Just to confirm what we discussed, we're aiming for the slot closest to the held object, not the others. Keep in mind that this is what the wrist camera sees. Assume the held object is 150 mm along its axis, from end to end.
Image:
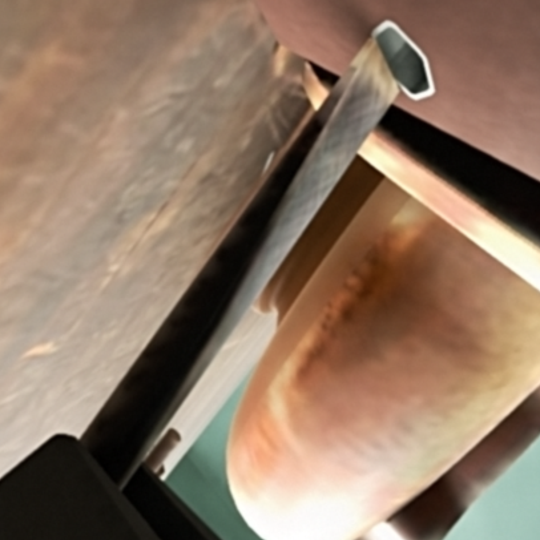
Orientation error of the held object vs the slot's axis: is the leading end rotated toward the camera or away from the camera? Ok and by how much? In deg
2 deg toward

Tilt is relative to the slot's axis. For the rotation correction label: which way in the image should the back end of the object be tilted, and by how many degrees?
Left, 5°

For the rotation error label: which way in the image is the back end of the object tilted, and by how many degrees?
Right, 5°

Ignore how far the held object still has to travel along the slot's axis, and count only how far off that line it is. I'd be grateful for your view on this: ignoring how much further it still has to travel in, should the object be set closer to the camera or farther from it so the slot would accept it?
closer

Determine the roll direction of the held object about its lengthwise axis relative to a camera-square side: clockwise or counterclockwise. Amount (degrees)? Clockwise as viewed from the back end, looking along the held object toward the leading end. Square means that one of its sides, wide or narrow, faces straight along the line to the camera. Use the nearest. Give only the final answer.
28 deg counterclockwise

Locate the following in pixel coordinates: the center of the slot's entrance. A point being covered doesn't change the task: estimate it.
[402, 63]

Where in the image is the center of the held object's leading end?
[385, 65]

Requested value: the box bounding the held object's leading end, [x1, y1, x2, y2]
[367, 36, 401, 92]

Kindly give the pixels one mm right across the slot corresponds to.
6.7

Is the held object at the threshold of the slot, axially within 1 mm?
Yes

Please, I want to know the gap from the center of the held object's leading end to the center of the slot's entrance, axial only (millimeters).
0.9

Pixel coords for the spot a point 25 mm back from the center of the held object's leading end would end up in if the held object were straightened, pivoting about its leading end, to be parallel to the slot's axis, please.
[283, 181]

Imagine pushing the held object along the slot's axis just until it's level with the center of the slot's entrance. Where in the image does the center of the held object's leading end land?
[389, 61]

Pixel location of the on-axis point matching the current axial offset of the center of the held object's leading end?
[399, 67]
